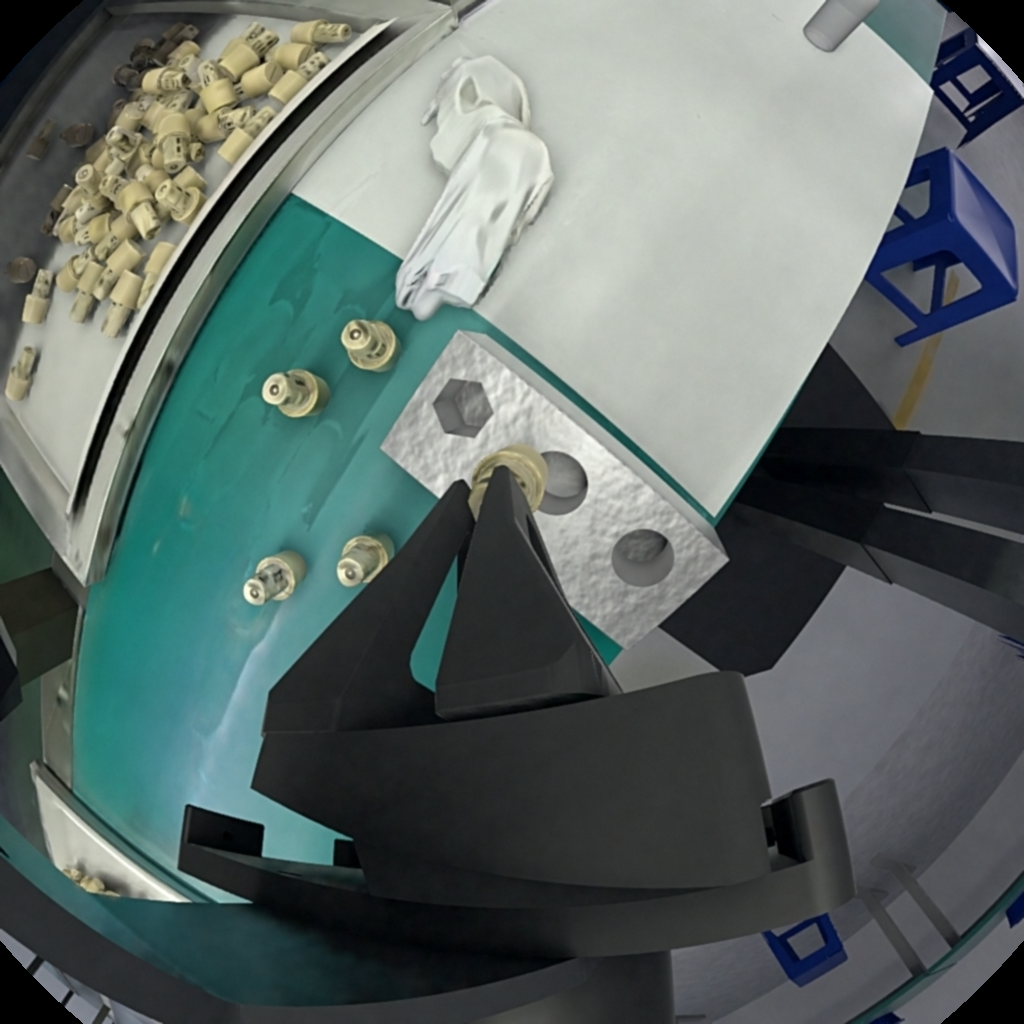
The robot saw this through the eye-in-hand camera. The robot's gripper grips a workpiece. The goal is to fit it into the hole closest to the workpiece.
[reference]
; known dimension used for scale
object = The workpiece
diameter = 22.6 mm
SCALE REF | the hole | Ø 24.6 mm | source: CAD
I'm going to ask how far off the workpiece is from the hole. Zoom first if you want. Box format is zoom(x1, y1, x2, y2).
zoom(430, 360, 630, 560)
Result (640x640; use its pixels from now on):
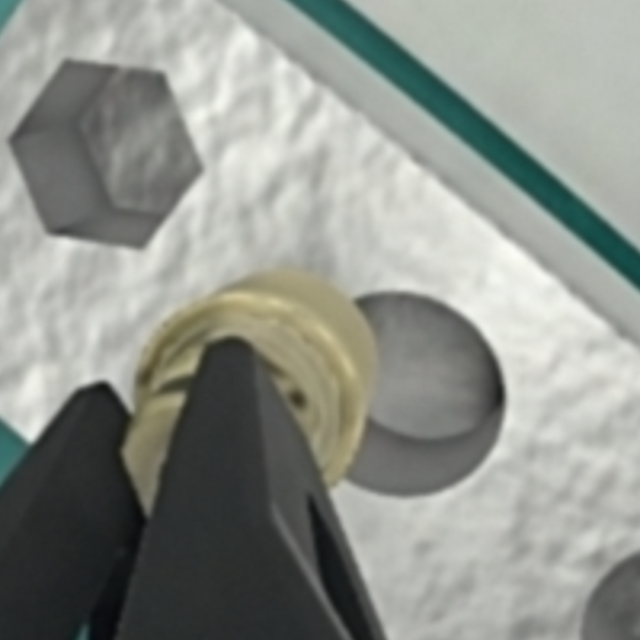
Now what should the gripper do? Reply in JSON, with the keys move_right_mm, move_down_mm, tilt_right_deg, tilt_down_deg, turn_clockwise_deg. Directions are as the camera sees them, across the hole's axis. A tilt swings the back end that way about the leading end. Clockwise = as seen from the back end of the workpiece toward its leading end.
{"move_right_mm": 10.9, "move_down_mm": 6.1, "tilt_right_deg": -1, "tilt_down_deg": -1, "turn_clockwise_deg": 0}
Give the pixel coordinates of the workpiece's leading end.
(286, 359)
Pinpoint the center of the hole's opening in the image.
(399, 396)
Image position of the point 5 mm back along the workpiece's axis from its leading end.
(276, 370)
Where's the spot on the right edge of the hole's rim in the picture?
(507, 403)
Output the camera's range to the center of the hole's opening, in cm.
16.7 cm
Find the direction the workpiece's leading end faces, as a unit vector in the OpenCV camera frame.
[0.22, -0.33, 0.92]
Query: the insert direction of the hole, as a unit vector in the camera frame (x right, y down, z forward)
[0.23, -0.31, 0.92]
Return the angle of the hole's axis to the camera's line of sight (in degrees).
17°
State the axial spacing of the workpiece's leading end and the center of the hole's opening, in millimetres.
10 mm
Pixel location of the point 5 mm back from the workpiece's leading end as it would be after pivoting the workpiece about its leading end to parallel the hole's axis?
(276, 370)
